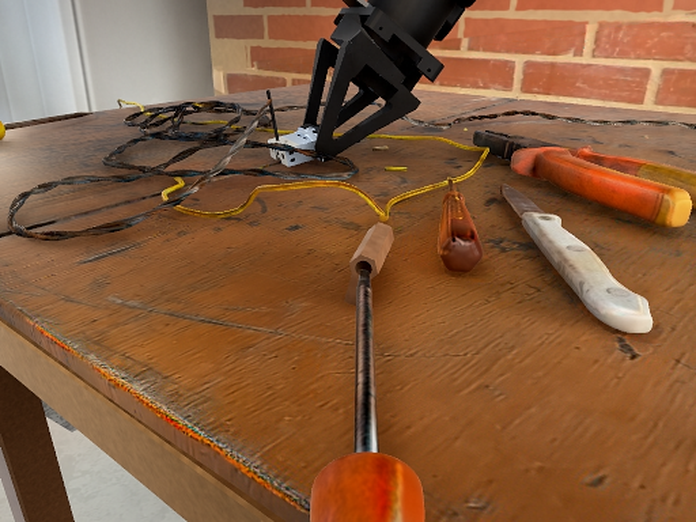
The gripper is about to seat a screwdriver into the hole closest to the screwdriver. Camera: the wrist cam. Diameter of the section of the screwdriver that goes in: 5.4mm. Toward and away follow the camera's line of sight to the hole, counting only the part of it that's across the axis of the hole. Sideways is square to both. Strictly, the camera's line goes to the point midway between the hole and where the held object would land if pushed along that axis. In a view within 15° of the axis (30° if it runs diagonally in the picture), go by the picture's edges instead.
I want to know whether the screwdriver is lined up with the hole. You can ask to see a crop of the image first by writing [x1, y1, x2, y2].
[280, 190, 420, 330]
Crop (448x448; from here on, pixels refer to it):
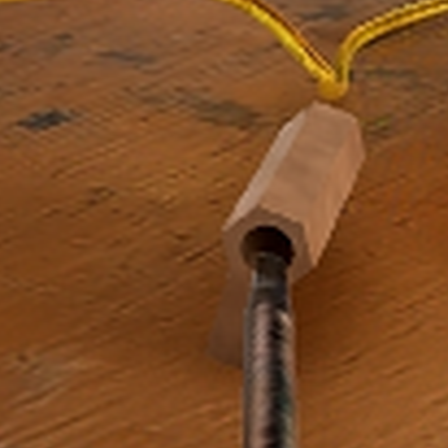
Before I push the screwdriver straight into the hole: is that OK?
Not yet. Swing the screwdriver's rear end 11.0° to the left and 6.4° further from the camera, pivoting on its leading end. Then guide it straight in.
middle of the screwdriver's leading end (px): [268, 255]
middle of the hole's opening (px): [267, 250]
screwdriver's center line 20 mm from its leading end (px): [269, 330]
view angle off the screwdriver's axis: 23.5°
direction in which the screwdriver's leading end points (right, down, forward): [0.02, -0.38, 0.92]
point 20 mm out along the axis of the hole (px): [227, 325]
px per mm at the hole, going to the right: 8.5
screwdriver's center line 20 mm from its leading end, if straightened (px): [228, 331]
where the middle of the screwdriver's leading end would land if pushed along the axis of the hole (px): [269, 252]
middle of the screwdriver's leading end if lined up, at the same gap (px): [265, 253]
